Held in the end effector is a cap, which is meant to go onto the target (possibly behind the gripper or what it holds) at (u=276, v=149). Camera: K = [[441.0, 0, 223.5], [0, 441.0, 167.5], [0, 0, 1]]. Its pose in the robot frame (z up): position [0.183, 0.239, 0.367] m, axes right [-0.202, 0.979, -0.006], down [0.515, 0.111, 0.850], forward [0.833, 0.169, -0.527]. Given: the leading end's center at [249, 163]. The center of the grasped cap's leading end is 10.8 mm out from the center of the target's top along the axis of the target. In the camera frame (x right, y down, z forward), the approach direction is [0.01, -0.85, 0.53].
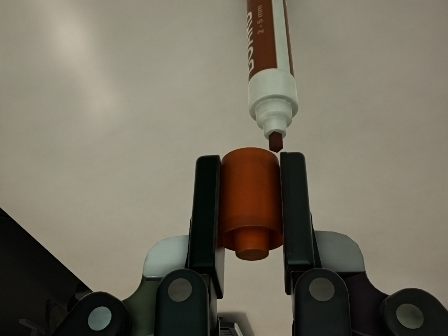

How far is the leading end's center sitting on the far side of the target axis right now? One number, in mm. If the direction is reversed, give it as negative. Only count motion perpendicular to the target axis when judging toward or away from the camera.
-9
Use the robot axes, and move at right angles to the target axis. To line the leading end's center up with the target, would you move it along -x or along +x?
+x
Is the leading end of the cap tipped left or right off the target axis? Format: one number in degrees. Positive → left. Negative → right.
0
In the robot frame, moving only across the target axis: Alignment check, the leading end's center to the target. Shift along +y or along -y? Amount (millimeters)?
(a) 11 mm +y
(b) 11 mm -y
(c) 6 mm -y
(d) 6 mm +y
a
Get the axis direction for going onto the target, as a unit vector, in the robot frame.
[0.00, 0.00, -1.00]
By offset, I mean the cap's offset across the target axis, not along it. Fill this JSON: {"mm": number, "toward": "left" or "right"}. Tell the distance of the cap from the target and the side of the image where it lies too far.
{"mm": 9, "toward": "left"}
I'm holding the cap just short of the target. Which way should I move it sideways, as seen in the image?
Right.
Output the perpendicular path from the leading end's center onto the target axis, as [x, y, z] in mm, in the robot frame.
[6.0, 11.2, 0.0]
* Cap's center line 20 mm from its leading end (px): [251, 221]
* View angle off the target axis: 56°
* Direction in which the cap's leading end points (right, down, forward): [0.01, -0.85, 0.53]
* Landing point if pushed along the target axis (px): [248, 135]
